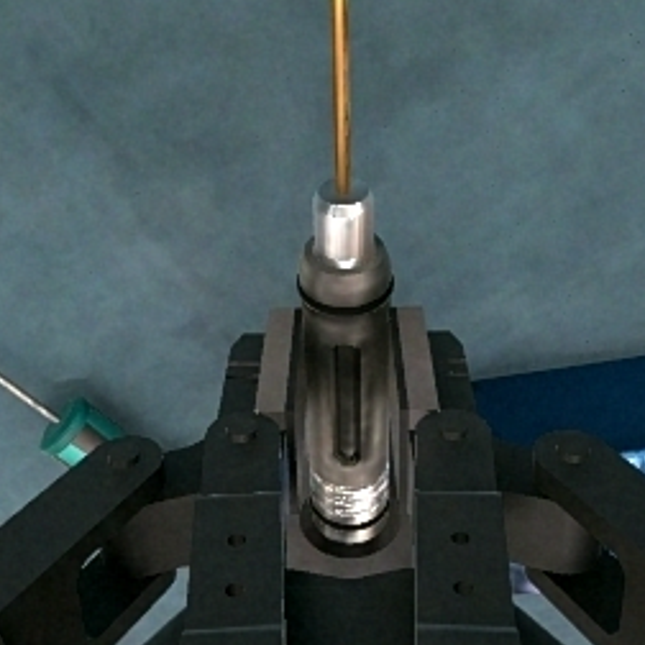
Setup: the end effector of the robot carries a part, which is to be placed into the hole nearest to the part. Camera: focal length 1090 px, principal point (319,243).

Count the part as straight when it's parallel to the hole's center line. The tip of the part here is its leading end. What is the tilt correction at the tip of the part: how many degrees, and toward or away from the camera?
3° toward the camera
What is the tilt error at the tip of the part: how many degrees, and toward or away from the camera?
3° away from the camera
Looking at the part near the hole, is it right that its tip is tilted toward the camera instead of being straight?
No
